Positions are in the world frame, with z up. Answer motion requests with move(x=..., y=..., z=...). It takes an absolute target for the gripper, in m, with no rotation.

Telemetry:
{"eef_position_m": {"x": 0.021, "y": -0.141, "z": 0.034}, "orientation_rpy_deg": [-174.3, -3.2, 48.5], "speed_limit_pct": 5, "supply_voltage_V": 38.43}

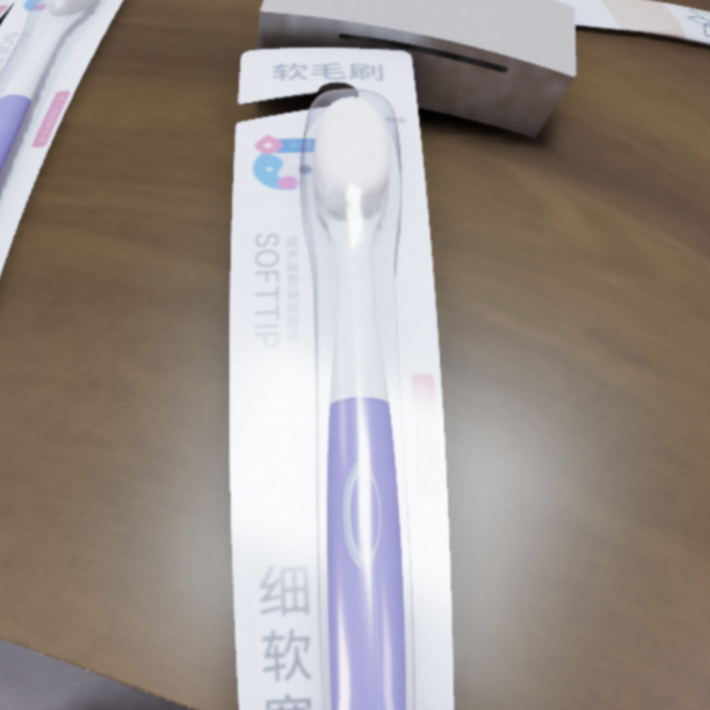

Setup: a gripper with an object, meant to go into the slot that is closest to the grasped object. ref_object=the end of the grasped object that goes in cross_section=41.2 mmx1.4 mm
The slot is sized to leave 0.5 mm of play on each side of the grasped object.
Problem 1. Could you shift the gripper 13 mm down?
move(x=0.021, y=-0.141, z=0.021)
